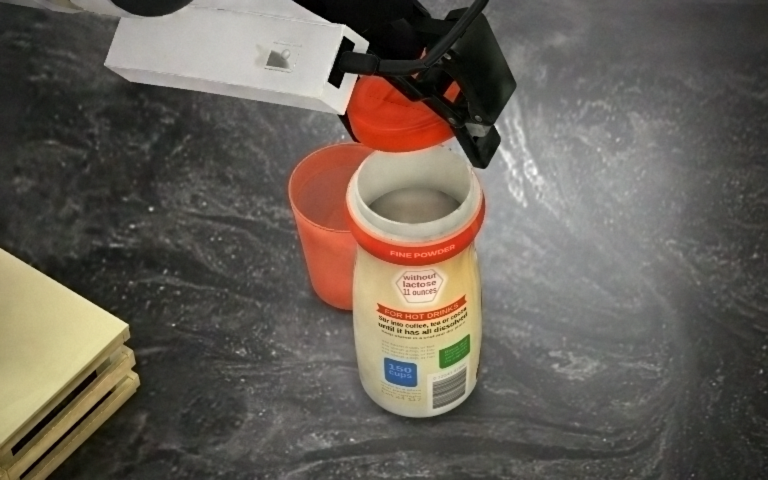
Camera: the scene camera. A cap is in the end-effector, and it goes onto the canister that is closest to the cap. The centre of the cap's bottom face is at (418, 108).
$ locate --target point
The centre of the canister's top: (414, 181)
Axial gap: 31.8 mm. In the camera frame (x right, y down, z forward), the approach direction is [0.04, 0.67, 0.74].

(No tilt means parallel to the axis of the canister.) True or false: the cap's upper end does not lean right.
true

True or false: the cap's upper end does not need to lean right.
false

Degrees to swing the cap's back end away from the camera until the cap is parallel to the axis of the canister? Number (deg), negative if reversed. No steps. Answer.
-9

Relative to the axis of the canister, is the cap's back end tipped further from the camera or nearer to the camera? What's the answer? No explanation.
Further
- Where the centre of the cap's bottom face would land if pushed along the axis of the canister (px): (419, 150)
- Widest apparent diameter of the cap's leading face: 139 px
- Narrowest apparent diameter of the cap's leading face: 79 px

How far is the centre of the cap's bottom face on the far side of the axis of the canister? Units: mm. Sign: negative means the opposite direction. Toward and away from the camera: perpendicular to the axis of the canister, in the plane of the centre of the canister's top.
23.1

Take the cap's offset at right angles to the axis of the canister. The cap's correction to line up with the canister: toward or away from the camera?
Toward
